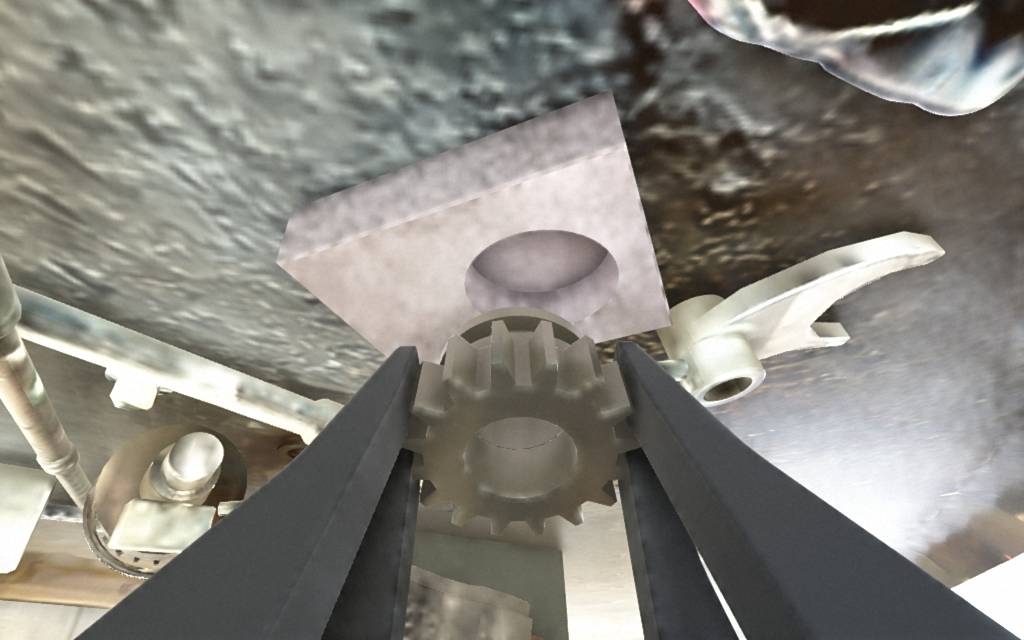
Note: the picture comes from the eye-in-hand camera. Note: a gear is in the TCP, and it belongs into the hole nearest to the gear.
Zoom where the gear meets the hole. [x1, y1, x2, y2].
[270, 80, 750, 560]
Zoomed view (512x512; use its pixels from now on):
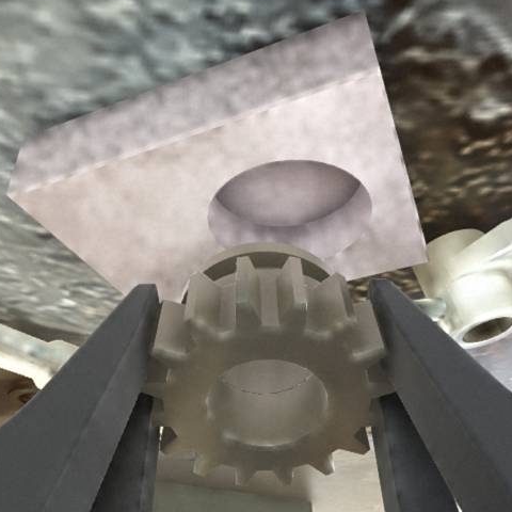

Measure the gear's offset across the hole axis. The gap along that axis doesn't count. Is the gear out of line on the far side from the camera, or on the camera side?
On the far side from the camera, 6.3 mm.

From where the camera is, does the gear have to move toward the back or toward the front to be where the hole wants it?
front

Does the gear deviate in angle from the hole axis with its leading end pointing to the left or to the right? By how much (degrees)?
1° left

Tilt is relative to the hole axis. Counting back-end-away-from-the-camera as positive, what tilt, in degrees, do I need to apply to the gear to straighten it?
22 degrees

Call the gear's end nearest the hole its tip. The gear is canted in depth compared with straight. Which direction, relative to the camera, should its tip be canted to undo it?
Toward the camera

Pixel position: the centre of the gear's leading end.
[263, 312]

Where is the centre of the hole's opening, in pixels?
[289, 218]

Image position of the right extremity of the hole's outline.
[371, 213]

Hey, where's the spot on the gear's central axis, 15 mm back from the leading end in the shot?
[265, 371]

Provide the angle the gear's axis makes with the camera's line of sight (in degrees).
38

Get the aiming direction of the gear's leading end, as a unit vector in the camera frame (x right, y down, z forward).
[-0.02, -0.54, 0.84]

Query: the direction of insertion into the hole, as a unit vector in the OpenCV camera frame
[-0.03, -0.81, 0.58]

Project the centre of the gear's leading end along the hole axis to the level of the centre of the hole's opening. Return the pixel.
[260, 241]

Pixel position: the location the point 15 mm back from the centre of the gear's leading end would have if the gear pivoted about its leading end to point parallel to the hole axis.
[266, 392]

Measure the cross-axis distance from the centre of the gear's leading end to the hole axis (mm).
8.7
